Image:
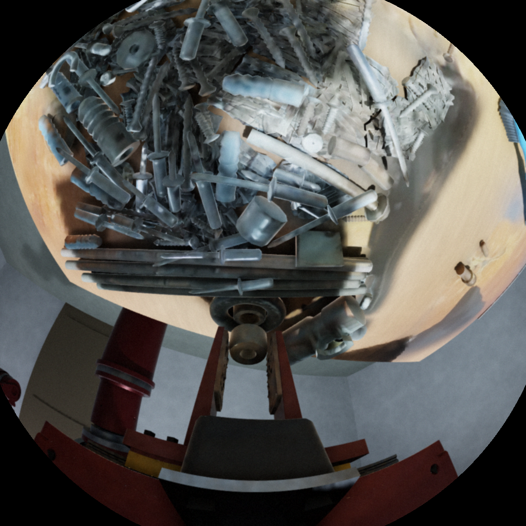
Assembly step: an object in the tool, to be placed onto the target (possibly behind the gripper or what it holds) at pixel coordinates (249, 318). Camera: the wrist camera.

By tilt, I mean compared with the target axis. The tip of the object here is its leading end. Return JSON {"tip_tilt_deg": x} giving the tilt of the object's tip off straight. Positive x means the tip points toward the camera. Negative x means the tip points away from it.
{"tip_tilt_deg": -18}
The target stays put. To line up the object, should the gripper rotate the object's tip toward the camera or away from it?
Rotate the tip 18° toward the camera.
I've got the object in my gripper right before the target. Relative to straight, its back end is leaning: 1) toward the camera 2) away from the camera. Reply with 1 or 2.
1
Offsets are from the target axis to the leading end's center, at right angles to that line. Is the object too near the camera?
Yes
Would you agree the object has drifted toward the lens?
Yes
